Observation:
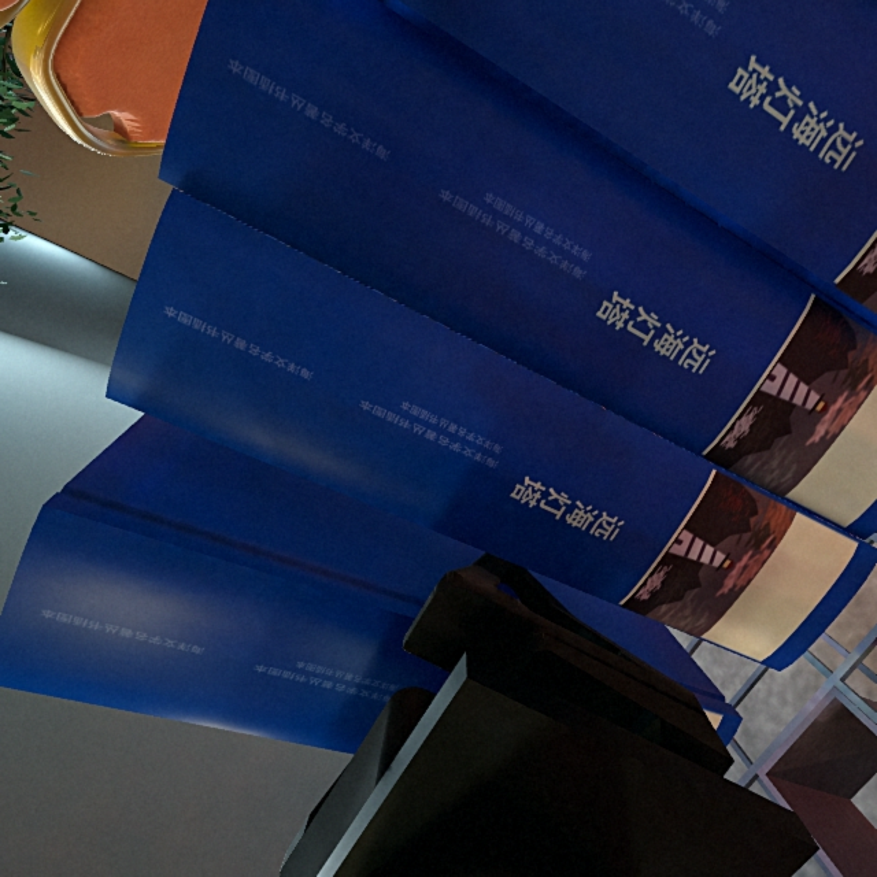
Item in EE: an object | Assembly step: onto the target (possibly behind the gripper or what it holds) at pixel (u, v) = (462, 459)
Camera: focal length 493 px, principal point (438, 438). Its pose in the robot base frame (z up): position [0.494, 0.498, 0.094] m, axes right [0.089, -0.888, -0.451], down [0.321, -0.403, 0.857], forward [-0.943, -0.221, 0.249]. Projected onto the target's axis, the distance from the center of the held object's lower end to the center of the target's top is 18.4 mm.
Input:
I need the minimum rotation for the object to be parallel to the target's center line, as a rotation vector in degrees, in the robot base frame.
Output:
[1, 0, 0]
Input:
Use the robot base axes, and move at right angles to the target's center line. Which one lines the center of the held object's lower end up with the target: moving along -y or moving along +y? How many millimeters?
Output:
-y, 5.0 mm
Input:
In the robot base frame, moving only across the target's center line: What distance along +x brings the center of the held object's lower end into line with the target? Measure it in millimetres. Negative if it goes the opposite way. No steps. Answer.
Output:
-10.8
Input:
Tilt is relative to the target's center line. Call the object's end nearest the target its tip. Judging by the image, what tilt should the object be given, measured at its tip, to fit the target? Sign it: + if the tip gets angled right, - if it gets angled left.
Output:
-2°
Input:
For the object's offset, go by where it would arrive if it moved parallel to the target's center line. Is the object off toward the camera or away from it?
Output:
toward
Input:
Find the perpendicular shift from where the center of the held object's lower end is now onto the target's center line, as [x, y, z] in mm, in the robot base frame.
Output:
[-10.8, -5.0, 0.0]
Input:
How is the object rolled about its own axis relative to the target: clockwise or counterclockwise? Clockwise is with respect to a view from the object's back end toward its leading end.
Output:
Clockwise
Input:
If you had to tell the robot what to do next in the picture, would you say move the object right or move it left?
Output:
I'd say move it right.
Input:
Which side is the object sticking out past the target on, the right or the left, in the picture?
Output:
left
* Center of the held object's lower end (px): (435, 502)
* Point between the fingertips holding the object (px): (472, 616)
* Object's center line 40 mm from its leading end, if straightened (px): (393, 578)
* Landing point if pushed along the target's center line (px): (455, 464)
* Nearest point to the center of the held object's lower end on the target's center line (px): (443, 495)
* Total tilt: 2°
